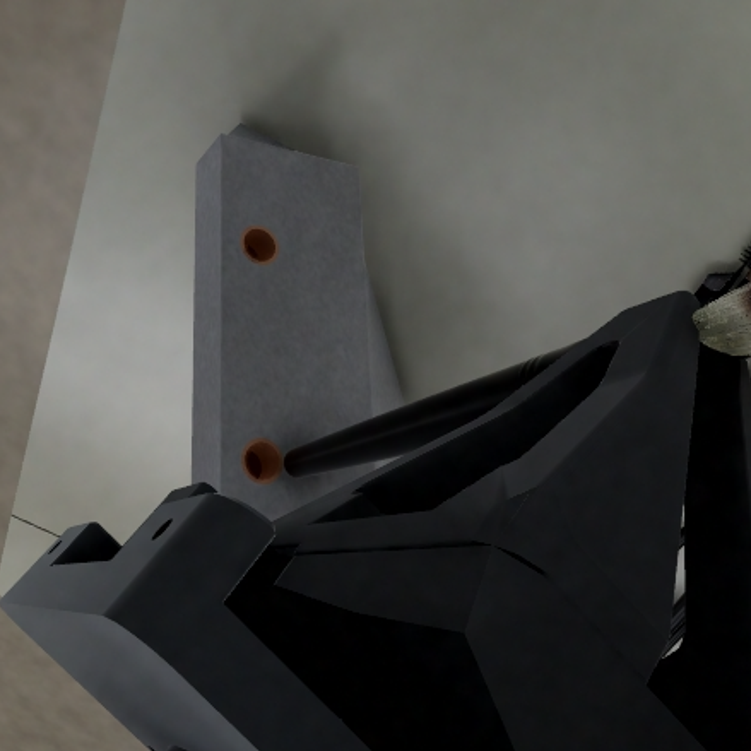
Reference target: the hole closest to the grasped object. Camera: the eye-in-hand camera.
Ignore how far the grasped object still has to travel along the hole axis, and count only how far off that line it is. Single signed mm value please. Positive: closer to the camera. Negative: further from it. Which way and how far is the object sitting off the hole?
-9.8

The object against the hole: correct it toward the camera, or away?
toward the camera

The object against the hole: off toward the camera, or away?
away

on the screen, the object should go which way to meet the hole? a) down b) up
b
